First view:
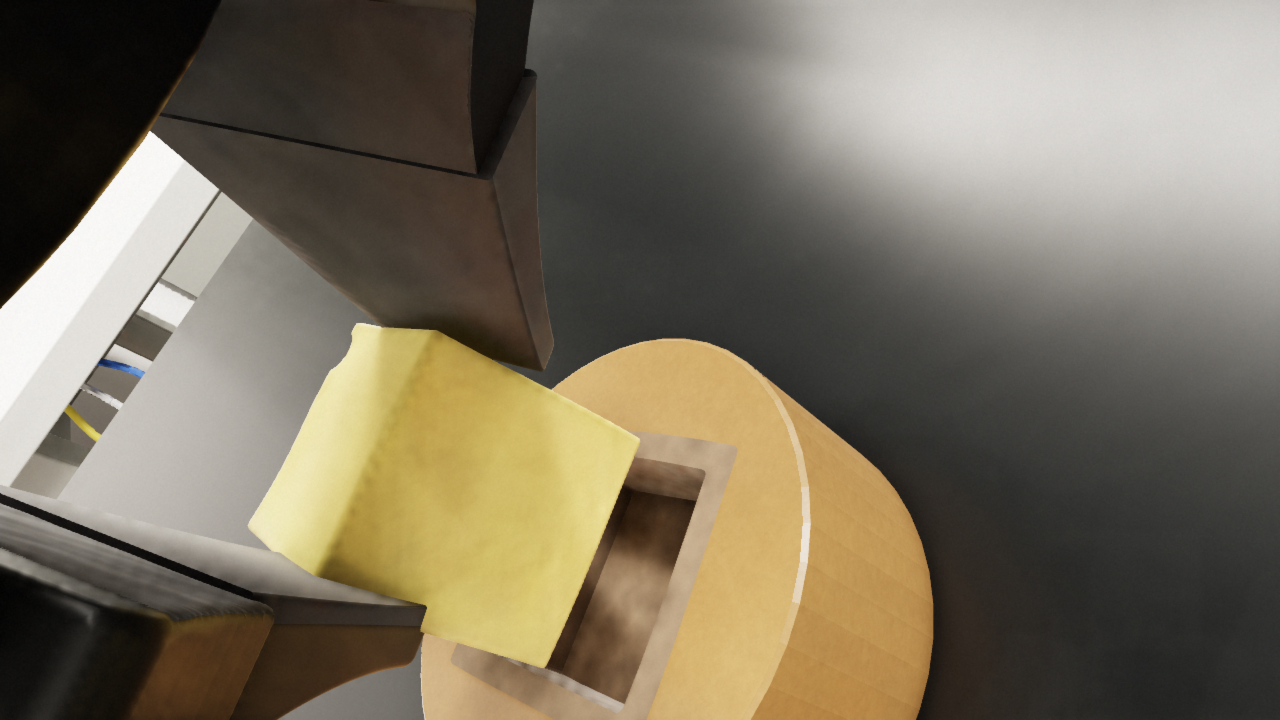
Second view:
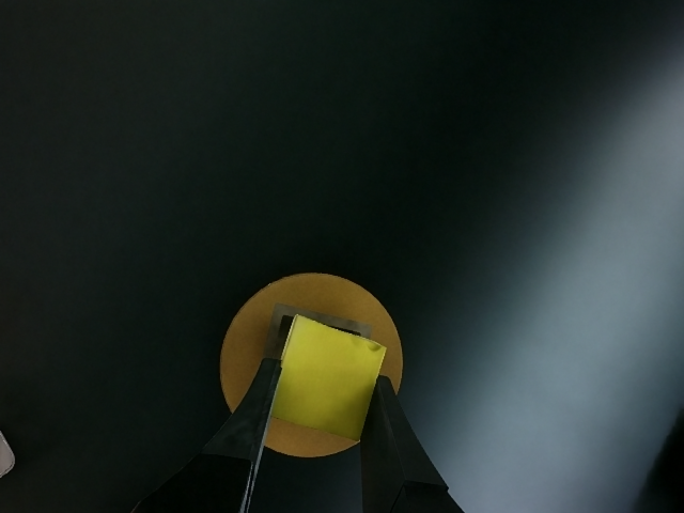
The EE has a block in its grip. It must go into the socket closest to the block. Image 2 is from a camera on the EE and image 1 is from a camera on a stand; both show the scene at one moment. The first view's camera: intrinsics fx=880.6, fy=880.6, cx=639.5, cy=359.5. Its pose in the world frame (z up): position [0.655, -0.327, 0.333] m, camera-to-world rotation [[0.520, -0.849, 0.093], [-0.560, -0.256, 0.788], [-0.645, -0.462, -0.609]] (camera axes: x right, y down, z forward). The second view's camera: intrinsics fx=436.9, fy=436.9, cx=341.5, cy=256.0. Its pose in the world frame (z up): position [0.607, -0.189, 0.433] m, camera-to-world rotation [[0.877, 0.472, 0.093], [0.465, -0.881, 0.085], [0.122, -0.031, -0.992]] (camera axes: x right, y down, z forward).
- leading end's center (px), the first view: [538, 525]
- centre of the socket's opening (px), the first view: [585, 561]
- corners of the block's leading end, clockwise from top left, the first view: [530, 413], [646, 437], [547, 672], [445, 601]
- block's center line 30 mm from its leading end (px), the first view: [362, 450]
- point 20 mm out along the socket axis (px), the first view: [490, 517]
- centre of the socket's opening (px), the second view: [313, 364]
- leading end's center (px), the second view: [320, 368]
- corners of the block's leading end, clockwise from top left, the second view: [293, 316], [369, 340], [347, 421], [268, 398]
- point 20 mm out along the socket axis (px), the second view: [316, 375]
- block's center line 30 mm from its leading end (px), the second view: [326, 377]
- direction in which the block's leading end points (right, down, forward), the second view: [-0.12, 0.14, 0.98]
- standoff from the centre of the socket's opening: 11 mm
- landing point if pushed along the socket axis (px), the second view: [318, 363]
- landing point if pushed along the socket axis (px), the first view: [585, 548]

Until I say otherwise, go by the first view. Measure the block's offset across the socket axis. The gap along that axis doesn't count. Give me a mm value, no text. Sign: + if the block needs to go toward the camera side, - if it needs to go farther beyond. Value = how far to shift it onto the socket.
1

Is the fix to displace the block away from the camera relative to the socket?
No

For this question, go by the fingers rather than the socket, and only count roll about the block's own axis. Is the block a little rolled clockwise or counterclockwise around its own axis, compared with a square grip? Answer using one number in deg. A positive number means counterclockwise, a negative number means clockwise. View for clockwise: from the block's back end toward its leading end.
-6

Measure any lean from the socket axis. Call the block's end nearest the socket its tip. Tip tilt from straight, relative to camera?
6° toward the camera.

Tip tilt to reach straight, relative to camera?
6° away from the camera.

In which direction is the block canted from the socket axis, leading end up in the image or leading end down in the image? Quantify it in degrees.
up, 2°

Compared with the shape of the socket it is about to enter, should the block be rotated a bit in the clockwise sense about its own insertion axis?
No

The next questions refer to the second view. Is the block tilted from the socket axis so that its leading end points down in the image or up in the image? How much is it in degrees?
down, 6°

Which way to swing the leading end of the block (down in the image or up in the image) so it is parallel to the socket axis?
up
